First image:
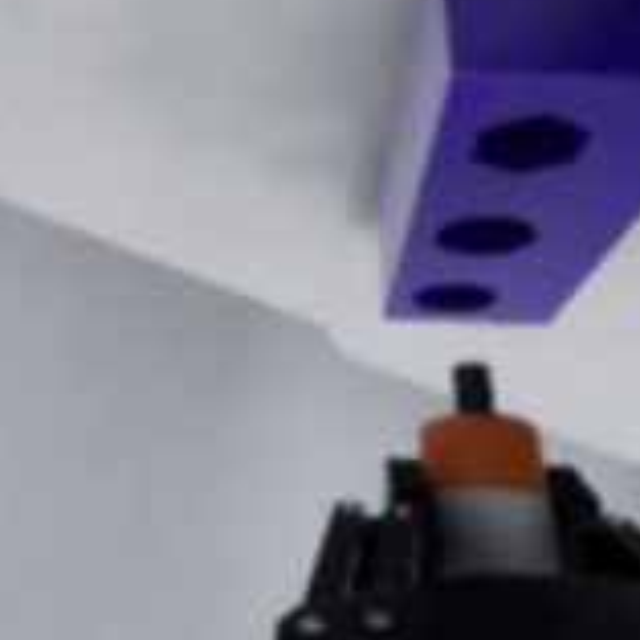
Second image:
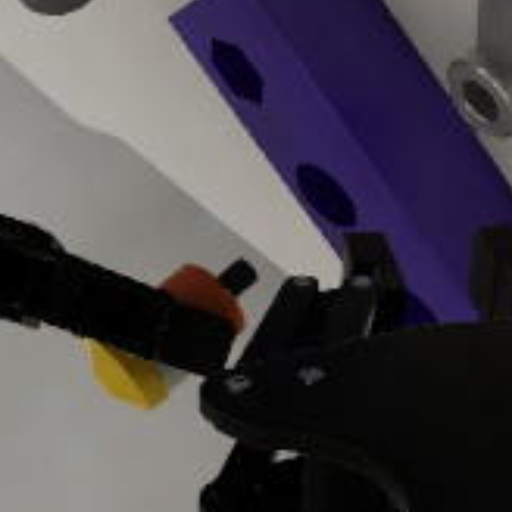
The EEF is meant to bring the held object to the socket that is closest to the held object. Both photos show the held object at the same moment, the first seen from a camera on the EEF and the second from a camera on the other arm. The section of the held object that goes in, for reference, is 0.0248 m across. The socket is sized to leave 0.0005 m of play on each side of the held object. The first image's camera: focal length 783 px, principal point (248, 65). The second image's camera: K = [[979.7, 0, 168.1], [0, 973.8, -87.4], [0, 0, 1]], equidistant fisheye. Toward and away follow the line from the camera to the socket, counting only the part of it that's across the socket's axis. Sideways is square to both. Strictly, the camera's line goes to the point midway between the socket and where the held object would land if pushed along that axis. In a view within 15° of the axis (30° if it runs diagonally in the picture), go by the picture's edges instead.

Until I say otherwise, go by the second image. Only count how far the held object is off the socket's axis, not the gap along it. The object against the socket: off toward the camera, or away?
away
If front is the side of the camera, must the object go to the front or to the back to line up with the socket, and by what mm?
To the front, 7.0 mm.
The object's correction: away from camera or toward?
Toward the camera.
